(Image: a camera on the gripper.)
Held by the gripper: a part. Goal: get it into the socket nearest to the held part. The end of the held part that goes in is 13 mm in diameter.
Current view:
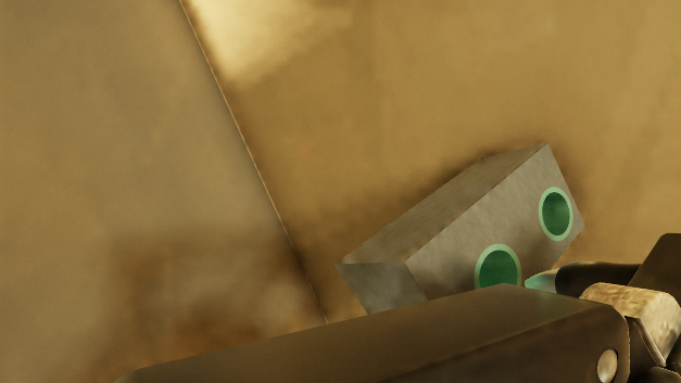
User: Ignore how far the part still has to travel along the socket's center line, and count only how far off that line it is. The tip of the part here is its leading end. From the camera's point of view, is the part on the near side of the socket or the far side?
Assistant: The far side.

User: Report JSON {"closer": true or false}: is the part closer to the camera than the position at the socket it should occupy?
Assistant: {"closer": false}

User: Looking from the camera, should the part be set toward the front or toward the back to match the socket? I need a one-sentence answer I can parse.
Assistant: It should be set toward the front.

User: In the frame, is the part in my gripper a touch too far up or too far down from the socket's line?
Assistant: down
